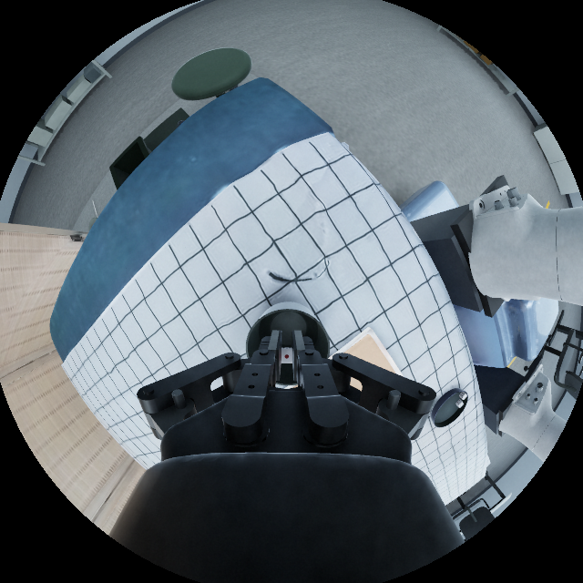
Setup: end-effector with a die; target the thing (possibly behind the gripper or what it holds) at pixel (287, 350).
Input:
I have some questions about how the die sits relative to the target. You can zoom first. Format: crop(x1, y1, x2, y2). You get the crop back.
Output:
crop(190, 250, 360, 420)
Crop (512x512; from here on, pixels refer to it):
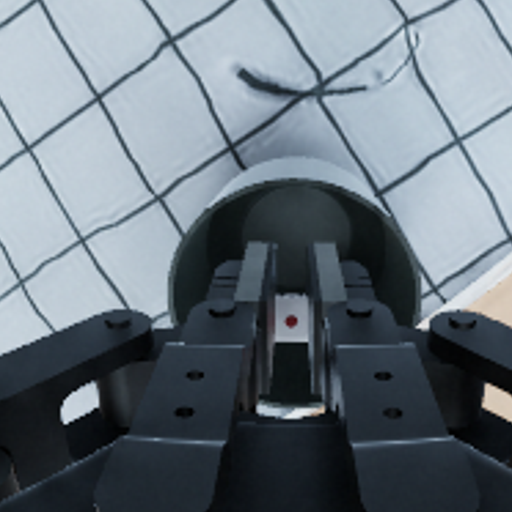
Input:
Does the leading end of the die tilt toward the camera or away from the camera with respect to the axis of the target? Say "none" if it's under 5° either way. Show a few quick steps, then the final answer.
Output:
Leading end at [291, 314]
10 mm back along its center line: [291, 320]
If it were straight, that would be at [291, 330]
The difference has a component of 9.3 px toward the camera
At about 3.55 px/mm, that's 9.3 / 3.55 = 2.6 mm
Its rear end leans asin(2.6 / 10) = 15° that way, so its leading end points away from the camera
=> away
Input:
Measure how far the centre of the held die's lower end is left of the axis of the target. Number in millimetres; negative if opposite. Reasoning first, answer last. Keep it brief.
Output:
Leading end at [291, 314], target at [294, 302]
Gap along the axis ≈ 17.6 mm
Pushed straight in, it lands at [292, 289]
Its miss has a component of 1.9 px left
Scale that way ≈ 3.44 px/mm
Offset = 1.9 / 3.44 = 0.6 mm
=> 0.6
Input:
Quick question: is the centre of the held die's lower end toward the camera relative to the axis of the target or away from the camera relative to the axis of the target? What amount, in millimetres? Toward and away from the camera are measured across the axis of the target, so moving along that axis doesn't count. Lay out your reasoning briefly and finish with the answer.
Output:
Leading end at [291, 314], target at [294, 302]
Gap along the axis ≈ 17.6 mm
Pushed straight in, it lands at [292, 289]
Its miss has a component of 13.5 px toward the camera
Scale that way ≈ 3.11 px/mm
Offset = 13.5 / 3.11 = 4.3 mm
=> toward, 4.3 mm
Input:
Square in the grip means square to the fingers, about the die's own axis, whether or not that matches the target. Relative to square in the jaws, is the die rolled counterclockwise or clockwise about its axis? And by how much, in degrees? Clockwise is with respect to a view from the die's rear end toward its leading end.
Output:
0°
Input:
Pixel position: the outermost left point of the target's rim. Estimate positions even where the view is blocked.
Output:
[172, 296]
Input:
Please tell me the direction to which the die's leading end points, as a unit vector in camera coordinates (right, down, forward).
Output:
[-0.01, 0.13, 0.99]
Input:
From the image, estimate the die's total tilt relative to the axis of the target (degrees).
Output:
15°
